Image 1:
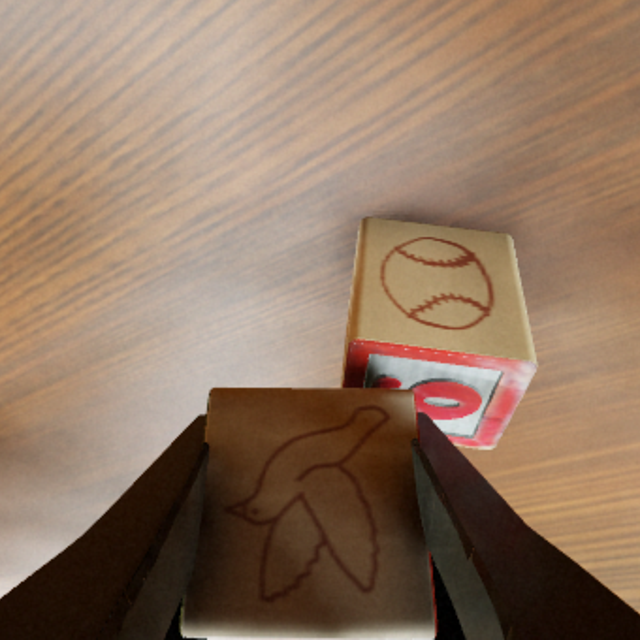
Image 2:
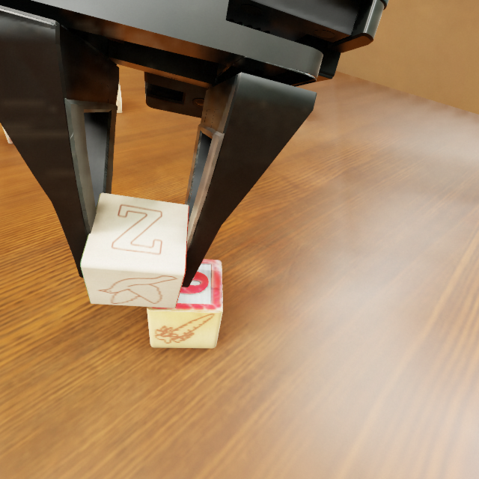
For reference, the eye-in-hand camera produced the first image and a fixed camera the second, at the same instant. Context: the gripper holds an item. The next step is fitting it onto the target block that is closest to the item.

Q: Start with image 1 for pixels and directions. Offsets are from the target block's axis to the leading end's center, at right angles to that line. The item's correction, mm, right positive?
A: 19.3 mm
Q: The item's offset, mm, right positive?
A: -19.3 mm
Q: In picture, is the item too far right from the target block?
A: No
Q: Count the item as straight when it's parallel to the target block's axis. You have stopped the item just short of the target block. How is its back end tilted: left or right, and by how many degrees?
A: Right, 6°
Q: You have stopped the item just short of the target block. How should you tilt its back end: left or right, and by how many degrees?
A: Left, 6°
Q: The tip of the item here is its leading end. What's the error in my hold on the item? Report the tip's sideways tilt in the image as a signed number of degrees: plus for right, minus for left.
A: -6°
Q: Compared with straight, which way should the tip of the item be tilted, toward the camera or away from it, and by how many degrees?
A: Away from the camera, 13°
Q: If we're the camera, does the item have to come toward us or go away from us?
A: away from us
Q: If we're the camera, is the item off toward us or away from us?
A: toward us
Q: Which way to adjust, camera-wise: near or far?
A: Far.
